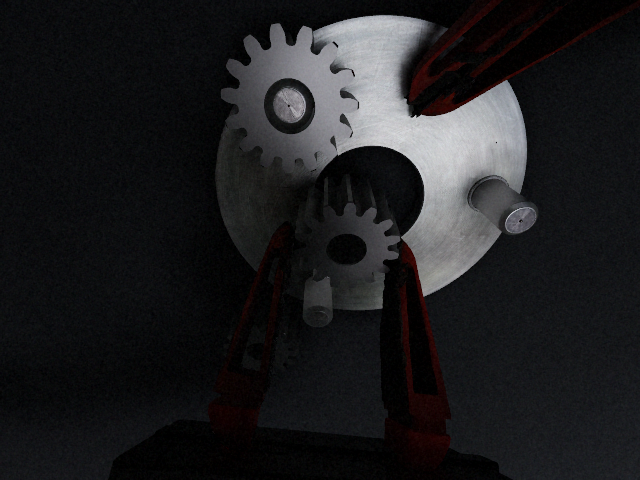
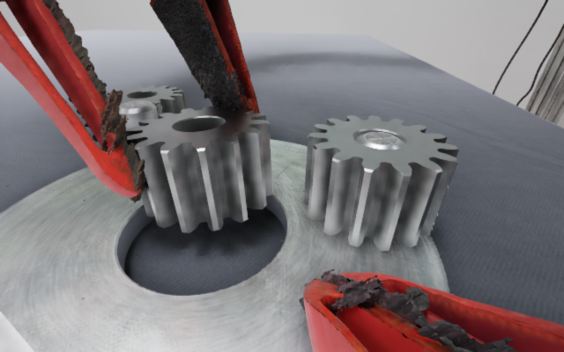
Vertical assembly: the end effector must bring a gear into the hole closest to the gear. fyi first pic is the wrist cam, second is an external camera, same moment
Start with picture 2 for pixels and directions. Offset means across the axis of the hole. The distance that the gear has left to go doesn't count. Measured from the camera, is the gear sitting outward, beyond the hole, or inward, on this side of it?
Outward
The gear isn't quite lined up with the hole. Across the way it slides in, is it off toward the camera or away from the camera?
away
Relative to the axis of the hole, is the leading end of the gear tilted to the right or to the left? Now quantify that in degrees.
2° right
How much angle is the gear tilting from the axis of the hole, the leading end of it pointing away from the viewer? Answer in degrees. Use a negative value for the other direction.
-3
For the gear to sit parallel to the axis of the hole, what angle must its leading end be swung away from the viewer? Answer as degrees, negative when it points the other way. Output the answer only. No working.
+3
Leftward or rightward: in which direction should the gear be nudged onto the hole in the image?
Leftward
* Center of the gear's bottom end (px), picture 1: (343, 216)
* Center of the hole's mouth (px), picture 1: (367, 203)
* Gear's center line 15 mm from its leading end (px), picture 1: (345, 235)
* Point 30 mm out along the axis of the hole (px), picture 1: (378, 237)
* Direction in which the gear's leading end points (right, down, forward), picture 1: [0.03, -0.58, 0.81]
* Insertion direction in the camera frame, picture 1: [0.01, -0.53, 0.85]
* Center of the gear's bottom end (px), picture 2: (212, 193)
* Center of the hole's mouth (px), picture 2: (207, 223)
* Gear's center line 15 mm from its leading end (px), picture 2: (204, 154)
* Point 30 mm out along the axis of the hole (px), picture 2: (192, 134)
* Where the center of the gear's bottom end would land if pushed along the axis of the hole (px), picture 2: (213, 200)
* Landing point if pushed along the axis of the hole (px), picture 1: (343, 214)
